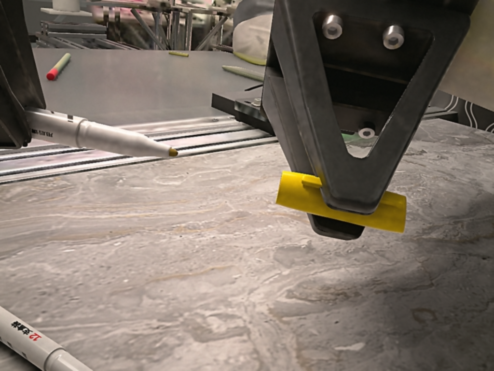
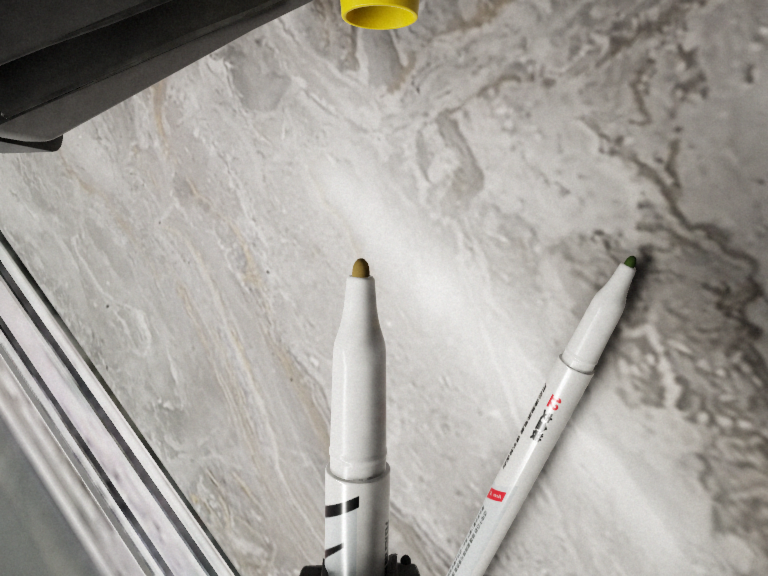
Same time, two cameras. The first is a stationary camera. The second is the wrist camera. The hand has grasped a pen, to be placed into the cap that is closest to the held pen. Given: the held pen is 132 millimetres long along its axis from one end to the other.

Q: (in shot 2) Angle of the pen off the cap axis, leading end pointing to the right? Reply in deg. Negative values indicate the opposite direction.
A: +1

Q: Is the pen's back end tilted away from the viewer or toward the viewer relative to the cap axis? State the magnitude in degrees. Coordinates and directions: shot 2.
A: away, 1°

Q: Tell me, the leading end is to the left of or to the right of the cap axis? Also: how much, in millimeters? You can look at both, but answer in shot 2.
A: left, 2.5 mm

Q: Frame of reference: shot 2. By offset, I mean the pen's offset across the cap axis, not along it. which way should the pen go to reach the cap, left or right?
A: right

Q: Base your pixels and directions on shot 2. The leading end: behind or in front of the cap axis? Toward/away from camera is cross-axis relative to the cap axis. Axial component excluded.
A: in front

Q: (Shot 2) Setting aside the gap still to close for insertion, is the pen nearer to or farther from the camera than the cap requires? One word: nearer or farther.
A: nearer

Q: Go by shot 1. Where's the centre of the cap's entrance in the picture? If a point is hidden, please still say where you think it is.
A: (279, 187)

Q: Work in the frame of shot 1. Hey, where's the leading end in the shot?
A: (178, 153)

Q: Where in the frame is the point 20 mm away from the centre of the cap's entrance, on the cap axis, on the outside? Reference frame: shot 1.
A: (218, 173)

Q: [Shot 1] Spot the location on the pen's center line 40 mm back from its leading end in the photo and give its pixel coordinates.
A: (61, 128)

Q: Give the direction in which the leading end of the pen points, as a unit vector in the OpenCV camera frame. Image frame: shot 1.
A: [0.97, 0.21, -0.08]

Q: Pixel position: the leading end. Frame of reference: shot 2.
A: (361, 257)

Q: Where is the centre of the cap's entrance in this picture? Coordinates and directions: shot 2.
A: (379, 17)

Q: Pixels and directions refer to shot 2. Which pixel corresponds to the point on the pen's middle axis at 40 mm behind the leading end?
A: (357, 513)

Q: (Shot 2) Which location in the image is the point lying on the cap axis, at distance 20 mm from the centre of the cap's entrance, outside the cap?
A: (378, 161)

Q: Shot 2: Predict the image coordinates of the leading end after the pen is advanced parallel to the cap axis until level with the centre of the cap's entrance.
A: (362, 11)

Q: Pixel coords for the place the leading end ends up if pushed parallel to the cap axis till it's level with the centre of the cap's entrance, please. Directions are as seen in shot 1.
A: (281, 176)
